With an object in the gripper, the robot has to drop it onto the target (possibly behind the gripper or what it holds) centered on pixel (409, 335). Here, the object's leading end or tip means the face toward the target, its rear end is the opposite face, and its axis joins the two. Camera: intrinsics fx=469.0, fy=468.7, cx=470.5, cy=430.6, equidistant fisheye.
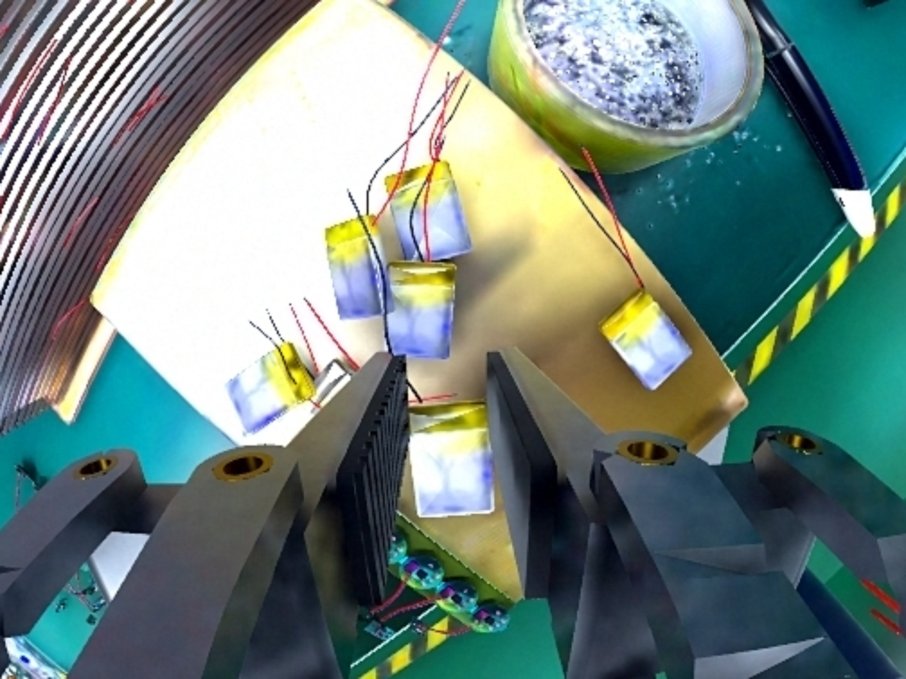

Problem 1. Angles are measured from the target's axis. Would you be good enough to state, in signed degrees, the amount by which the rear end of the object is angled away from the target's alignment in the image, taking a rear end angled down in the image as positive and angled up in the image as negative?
-4°
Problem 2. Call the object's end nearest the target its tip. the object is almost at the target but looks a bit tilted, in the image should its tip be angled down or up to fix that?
its tip should be angled up.
